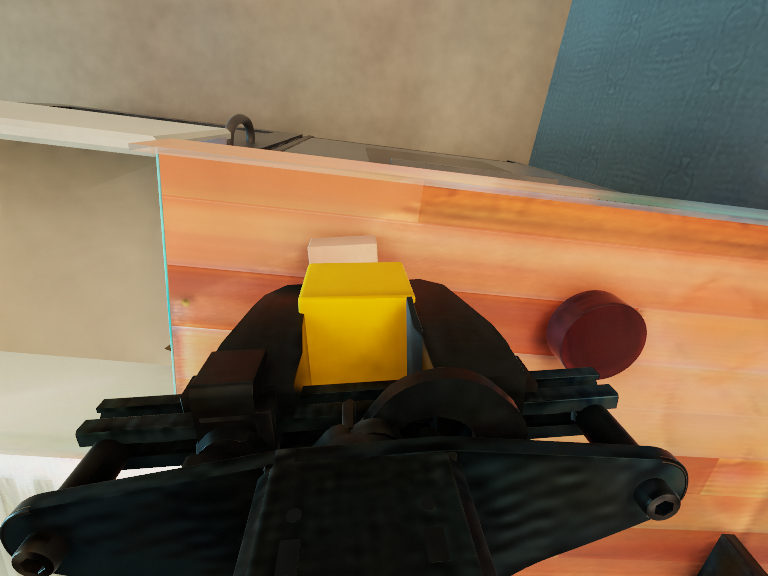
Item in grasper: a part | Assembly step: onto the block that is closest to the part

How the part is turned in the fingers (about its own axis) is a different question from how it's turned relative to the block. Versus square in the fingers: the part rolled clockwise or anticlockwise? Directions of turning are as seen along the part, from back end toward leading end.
Clockwise
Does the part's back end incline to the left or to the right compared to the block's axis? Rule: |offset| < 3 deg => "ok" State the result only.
ok
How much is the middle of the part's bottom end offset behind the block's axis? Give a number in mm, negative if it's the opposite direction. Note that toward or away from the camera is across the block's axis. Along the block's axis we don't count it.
-8.7
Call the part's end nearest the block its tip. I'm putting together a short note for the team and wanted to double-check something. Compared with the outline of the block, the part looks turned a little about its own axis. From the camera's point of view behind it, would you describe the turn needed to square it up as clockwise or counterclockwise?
Counterclockwise
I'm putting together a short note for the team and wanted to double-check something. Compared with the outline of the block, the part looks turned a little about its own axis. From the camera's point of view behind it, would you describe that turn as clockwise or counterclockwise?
Clockwise
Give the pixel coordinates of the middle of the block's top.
x=344, y=278
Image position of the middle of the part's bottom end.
x=356, y=304
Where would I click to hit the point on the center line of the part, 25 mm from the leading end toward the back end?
x=357, y=343
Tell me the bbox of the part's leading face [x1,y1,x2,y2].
[308, 260, 402, 345]
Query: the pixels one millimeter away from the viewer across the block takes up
2.2
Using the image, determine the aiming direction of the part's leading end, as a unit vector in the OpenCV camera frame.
[-0.07, -0.36, 0.93]
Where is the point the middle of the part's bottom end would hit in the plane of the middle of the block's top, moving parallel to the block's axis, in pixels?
x=357, y=258
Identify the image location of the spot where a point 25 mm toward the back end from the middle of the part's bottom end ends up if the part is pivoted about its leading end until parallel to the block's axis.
x=356, y=345
